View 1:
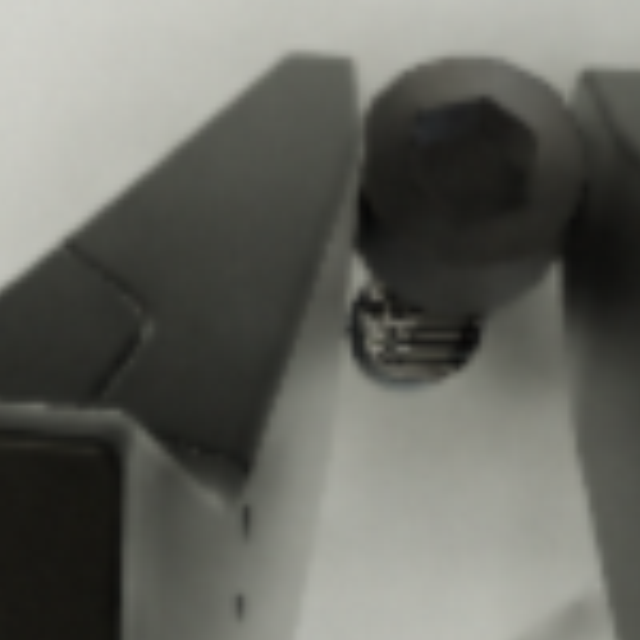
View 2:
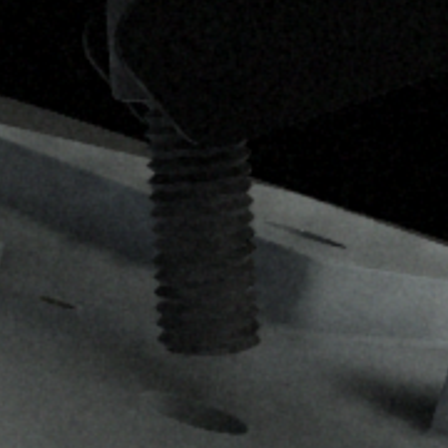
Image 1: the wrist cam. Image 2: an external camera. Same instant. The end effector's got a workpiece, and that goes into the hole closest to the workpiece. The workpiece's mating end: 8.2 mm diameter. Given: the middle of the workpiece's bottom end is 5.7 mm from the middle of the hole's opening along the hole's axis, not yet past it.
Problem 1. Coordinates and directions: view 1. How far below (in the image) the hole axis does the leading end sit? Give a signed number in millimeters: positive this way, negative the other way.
-0.5
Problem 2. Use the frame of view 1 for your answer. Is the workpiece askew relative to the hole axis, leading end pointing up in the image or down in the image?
down
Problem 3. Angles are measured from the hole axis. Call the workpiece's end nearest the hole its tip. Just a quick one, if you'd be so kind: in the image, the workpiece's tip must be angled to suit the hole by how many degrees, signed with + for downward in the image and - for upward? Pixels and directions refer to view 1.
-21°
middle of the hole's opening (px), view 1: (412, 328)
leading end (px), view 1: (420, 324)
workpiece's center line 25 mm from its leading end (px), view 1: (466, 178)
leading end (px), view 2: (209, 342)
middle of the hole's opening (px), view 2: (194, 411)
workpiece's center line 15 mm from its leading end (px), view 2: (198, 158)
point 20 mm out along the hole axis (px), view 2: (269, 176)
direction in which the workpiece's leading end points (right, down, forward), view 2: [0.05, 0.98, 0.17]
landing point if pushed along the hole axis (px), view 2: (188, 409)
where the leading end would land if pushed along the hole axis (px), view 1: (414, 321)
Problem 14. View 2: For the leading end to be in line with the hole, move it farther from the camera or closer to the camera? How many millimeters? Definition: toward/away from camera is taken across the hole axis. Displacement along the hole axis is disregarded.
0.0 mm
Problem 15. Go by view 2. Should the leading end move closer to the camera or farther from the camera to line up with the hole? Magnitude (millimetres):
0.0 mm
